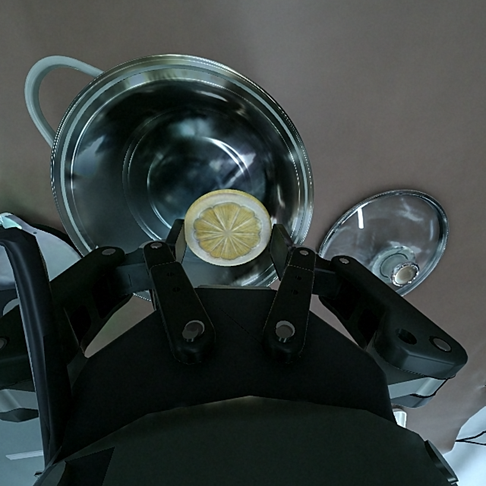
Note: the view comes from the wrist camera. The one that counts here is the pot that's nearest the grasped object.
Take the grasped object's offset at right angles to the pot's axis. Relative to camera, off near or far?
Near
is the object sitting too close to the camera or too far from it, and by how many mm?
too close to the camera, 19.7 mm
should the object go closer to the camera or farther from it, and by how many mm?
farther from the camera, 19.7 mm
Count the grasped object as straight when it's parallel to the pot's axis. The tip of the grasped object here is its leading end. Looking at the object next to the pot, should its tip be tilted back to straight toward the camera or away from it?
Its tip should be tilted back away from the camera.
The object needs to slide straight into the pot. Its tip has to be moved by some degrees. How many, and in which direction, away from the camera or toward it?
9 degrees, away from the camera.
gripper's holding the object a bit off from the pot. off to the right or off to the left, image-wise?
to the right
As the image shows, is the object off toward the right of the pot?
Yes
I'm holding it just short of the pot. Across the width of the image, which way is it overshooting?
To the right.
